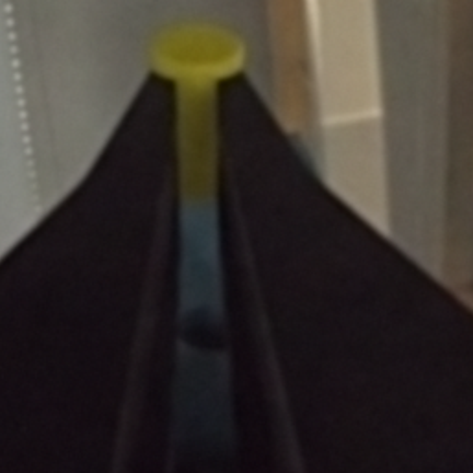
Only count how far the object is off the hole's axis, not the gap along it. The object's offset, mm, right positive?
-2 mm
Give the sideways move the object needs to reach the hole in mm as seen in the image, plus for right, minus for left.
+2 mm
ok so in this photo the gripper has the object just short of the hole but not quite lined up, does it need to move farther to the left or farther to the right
farther to the right
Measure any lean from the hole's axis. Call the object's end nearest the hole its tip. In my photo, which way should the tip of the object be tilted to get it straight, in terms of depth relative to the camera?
Toward the camera
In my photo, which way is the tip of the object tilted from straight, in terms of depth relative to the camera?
Away from the camera
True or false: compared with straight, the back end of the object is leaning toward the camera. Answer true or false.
true
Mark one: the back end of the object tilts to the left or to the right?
right
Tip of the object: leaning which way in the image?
Left
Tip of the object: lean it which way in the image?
Right
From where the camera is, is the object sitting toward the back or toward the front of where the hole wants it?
back
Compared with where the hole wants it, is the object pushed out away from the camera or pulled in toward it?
Pushed out
